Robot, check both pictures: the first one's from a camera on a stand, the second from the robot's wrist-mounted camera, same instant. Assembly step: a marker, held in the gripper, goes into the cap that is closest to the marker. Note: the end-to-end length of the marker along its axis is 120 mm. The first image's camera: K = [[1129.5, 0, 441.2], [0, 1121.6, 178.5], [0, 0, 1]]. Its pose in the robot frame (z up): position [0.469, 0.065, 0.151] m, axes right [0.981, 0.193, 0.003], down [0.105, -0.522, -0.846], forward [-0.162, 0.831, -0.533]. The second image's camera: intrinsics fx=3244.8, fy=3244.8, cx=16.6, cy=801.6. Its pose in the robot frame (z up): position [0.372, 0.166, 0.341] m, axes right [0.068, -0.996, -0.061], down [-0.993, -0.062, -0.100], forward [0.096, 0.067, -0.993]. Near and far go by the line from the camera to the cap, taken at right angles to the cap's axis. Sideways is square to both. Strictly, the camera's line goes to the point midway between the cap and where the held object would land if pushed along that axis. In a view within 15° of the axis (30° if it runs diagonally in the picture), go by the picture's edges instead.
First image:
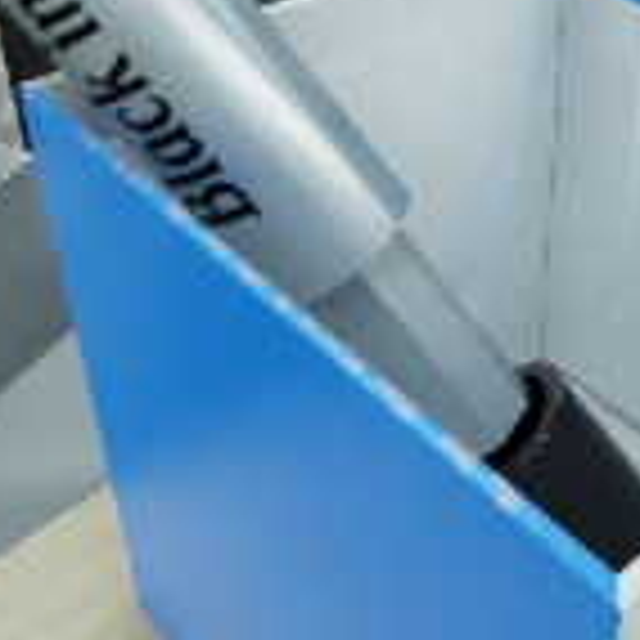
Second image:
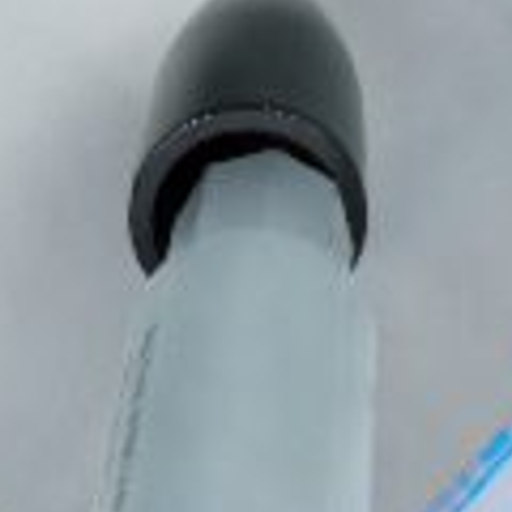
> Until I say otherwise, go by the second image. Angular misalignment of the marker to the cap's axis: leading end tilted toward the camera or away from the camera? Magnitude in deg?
Away, 1 degree
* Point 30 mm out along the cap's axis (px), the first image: [340, 260]
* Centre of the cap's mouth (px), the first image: [489, 427]
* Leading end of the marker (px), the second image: [263, 234]
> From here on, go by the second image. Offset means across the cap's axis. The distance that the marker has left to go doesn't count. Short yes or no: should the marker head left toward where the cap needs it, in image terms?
Yes
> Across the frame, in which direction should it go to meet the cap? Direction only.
left
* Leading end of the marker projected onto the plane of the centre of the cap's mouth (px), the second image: [264, 224]
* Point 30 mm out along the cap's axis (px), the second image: [237, 357]
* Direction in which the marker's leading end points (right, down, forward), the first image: [0.58, 0.75, 0.31]
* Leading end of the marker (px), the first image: [475, 423]
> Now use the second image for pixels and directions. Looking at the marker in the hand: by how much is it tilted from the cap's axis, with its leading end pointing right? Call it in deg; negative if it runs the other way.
1
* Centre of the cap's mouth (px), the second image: [247, 222]
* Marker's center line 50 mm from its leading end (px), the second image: [233, 468]
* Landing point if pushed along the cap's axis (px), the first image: [487, 436]
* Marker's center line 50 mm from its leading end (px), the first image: [216, 117]
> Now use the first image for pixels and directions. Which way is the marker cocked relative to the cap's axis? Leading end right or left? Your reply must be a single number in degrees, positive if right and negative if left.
-1
